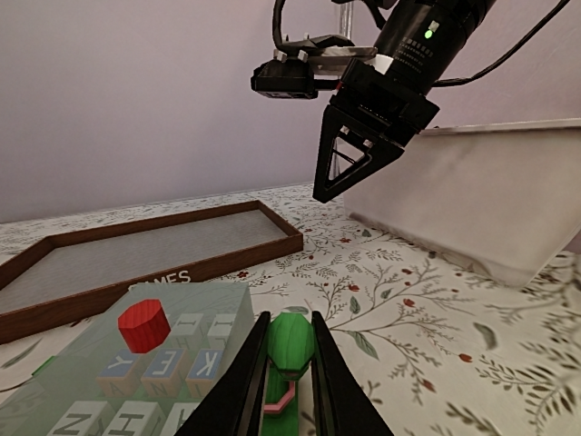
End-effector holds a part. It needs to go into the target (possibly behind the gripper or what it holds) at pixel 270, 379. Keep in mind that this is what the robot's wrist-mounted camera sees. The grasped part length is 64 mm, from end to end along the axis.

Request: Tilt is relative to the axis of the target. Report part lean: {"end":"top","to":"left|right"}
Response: {"end":"top","to":"left"}
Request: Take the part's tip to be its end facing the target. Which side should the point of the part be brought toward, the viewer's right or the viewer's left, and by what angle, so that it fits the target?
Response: The viewer's left, 2.2°
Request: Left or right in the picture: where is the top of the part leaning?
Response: Left
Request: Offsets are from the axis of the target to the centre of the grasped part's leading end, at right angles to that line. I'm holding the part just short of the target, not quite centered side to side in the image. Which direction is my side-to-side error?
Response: Rightward.
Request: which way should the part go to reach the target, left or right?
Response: left
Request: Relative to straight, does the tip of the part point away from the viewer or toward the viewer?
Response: away
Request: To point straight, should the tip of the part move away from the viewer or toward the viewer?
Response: toward
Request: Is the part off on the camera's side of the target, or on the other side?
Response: the other side
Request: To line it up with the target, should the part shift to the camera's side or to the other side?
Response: the camera's side
